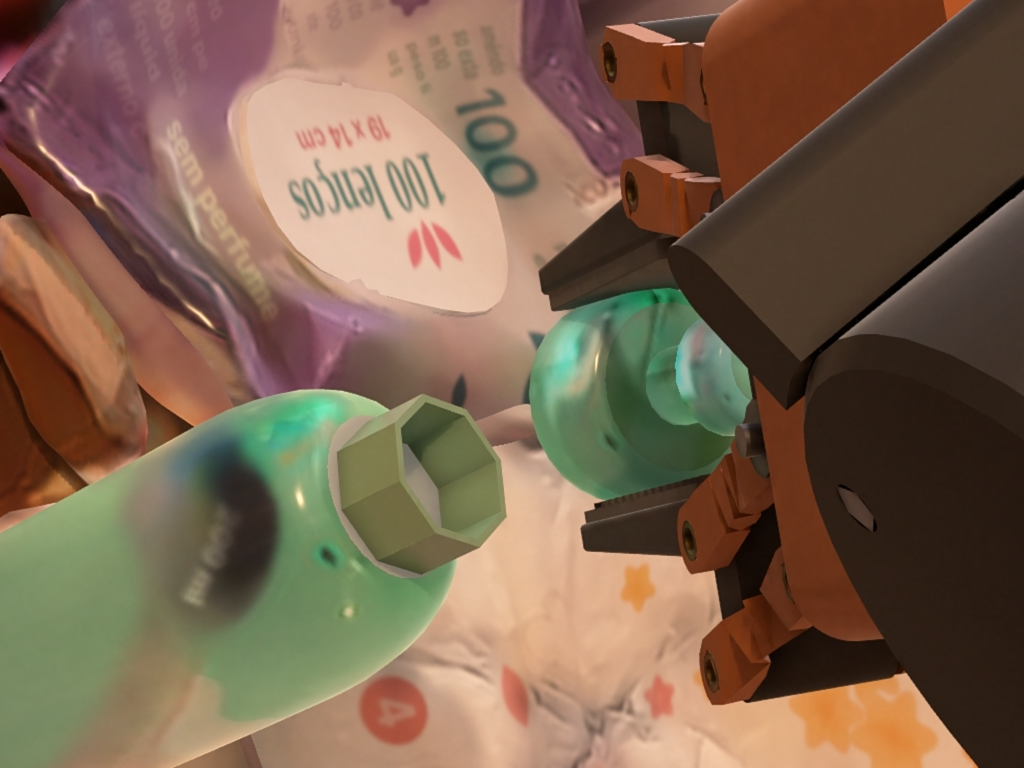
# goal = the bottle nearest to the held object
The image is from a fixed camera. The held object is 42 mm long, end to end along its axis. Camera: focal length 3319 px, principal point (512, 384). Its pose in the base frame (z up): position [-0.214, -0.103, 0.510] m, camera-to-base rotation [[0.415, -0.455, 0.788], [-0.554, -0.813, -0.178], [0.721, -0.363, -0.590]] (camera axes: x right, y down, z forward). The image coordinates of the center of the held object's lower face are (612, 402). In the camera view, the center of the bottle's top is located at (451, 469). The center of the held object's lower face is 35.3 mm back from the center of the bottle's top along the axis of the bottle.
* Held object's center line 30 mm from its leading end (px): (720, 375)
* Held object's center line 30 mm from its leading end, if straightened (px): (750, 334)
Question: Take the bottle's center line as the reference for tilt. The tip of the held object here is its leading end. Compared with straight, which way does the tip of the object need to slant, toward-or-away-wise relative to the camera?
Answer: Toward the camera
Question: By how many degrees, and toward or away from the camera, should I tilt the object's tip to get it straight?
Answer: 20 degrees, toward the camera.
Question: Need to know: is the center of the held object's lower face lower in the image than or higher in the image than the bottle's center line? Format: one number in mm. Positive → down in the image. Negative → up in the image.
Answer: 1.6
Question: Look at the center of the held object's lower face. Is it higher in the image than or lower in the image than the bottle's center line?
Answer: Lower
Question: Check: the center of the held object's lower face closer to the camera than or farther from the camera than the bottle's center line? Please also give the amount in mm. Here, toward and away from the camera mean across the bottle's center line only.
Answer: Farther, 1.5 mm
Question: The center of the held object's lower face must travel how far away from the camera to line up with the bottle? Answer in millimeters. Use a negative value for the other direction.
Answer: -1.5
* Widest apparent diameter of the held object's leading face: 203 px
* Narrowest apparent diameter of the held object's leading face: 164 px
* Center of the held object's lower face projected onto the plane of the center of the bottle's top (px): (460, 476)
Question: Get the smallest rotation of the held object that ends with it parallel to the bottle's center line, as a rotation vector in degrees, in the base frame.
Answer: [-2, 21, 0]
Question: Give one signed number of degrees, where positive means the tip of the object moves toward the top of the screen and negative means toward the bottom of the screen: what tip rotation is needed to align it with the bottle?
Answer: -7
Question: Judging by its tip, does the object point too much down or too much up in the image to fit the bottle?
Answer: up
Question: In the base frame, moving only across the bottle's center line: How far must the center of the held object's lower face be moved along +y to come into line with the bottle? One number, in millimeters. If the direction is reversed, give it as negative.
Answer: 1.9
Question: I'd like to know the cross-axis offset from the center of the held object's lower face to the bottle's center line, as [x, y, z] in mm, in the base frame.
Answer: [-1.0, 1.9, 0.0]
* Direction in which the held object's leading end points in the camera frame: [-0.54, 0.14, 0.83]
